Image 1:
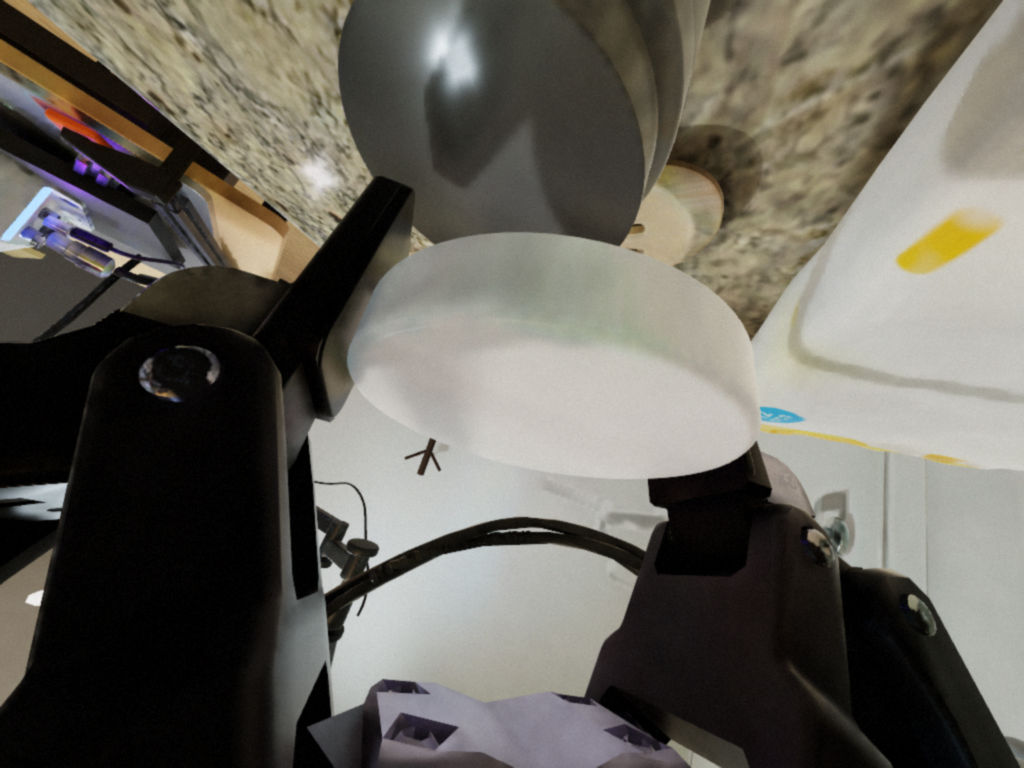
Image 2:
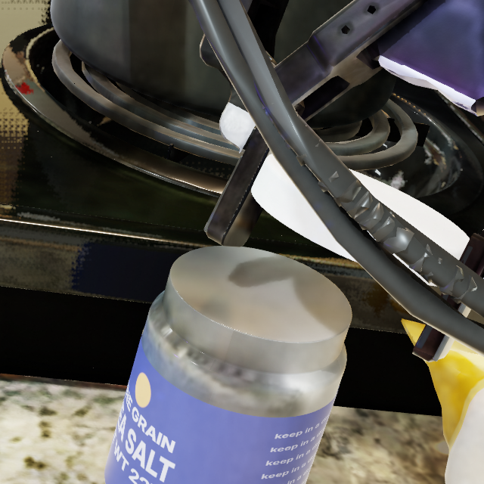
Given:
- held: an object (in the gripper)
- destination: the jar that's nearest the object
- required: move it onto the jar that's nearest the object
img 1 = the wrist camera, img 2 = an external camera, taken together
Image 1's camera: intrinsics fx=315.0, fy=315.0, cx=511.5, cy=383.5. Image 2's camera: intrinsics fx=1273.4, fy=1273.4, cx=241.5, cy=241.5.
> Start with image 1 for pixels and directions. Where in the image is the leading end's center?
(541, 378)
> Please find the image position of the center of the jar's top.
(488, 190)
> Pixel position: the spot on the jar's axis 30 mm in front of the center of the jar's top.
(429, 321)
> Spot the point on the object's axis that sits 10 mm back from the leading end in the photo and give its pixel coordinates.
(532, 427)
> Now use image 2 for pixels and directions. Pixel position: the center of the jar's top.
(261, 290)
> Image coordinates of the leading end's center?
(354, 233)
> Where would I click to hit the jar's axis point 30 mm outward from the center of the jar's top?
(287, 203)
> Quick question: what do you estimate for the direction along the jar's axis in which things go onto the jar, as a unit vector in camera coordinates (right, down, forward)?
[-0.24, 0.88, 0.42]
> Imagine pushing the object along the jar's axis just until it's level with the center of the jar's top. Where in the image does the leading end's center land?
(325, 323)
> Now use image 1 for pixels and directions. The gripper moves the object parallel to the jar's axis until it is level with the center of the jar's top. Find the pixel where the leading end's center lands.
(583, 251)
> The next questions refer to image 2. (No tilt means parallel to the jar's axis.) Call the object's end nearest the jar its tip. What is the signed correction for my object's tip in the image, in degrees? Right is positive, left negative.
7°
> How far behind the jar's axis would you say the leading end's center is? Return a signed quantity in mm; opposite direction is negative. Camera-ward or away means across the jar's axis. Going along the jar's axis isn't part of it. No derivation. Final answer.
-9
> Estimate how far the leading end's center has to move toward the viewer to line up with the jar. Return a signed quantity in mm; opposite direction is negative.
-9
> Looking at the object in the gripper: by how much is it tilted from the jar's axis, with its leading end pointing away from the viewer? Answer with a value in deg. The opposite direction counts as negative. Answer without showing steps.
-10
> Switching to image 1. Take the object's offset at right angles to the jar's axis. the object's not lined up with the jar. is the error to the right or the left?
to the right
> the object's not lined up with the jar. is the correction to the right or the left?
to the left
